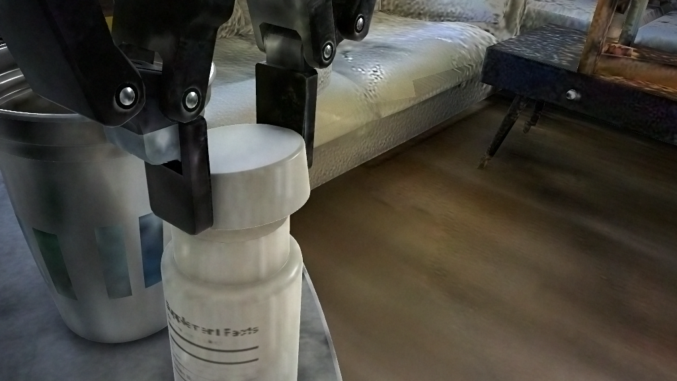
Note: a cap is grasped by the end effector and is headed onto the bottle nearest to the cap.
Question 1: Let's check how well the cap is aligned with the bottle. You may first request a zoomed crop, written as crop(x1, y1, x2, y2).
crop(110, 90, 350, 330)
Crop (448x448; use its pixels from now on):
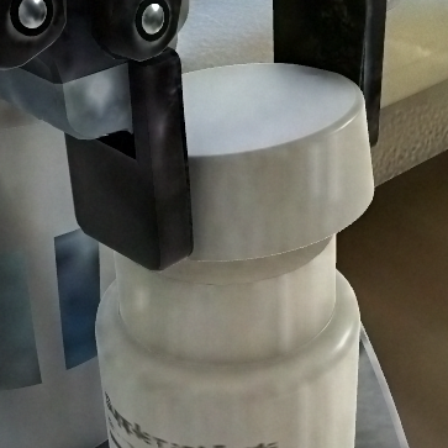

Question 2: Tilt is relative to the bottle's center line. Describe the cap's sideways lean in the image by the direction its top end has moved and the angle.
Left, 7°

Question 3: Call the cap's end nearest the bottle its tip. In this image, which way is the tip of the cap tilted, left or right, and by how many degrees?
Right, 7 degrees

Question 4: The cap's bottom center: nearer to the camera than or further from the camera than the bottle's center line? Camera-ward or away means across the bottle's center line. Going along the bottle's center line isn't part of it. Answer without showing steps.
Nearer

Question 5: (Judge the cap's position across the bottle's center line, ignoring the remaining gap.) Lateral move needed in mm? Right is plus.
-4.1 mm

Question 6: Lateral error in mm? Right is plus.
4.1 mm

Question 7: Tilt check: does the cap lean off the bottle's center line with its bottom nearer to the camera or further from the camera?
Nearer
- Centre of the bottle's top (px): (225, 218)
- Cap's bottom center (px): (247, 200)
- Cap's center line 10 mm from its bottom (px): (239, 150)
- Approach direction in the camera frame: [-0.07, 0.85, 0.52]
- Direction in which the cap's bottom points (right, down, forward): [0.07, 0.90, 0.43]
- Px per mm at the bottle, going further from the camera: 2.9
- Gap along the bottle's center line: 6.3 mm
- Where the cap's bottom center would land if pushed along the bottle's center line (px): (248, 229)
